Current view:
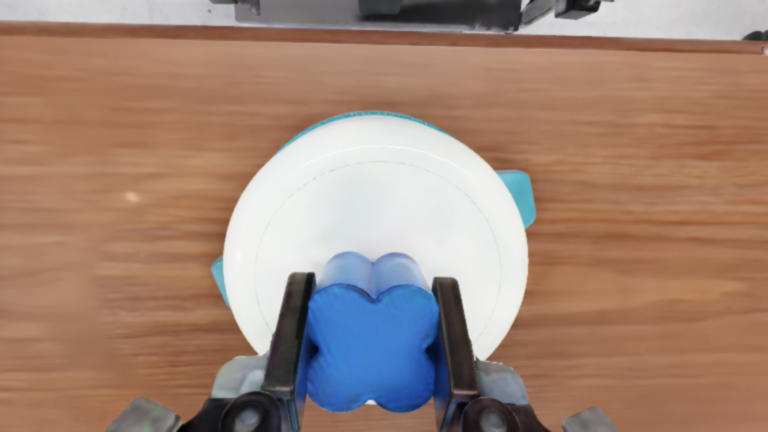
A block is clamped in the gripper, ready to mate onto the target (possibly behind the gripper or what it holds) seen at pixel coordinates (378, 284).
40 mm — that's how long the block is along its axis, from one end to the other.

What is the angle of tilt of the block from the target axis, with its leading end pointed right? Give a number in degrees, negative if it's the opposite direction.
0

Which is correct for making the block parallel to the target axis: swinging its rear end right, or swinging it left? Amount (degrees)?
0 degrees

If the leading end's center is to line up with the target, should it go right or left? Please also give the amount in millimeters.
right, 3.1 mm

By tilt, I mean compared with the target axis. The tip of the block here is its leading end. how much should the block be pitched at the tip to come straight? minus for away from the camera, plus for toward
+9°

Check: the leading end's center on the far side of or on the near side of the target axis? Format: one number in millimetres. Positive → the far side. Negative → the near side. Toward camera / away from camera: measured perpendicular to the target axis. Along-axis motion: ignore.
4.5

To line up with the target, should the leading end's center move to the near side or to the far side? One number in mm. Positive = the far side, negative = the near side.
-4.5
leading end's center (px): (371, 300)
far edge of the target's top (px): (387, 405)
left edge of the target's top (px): (230, 295)
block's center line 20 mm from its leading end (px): (371, 321)
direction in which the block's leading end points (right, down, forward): [-0.04, -0.13, 0.99]
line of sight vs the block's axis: 19 degrees
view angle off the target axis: 26 degrees
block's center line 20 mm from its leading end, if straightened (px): (373, 329)
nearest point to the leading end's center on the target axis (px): (379, 288)
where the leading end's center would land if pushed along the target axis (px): (371, 295)
